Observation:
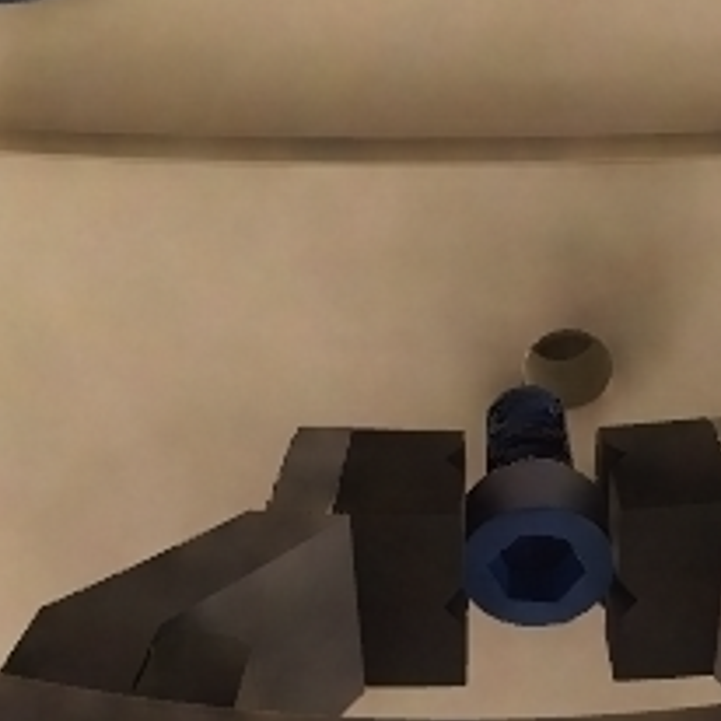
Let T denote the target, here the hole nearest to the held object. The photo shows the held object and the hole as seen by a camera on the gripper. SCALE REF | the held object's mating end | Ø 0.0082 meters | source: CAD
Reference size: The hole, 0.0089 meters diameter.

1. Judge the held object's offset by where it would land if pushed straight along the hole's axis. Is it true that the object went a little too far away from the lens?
Yes
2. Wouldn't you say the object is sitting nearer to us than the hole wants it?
No
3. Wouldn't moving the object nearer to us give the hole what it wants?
Yes
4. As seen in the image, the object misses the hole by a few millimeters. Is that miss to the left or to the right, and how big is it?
To the left, 4.9 mm
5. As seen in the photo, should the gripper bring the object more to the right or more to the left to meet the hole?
It should bring it more to the right.
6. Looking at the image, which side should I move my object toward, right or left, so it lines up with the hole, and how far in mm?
Right, 4.9 mm
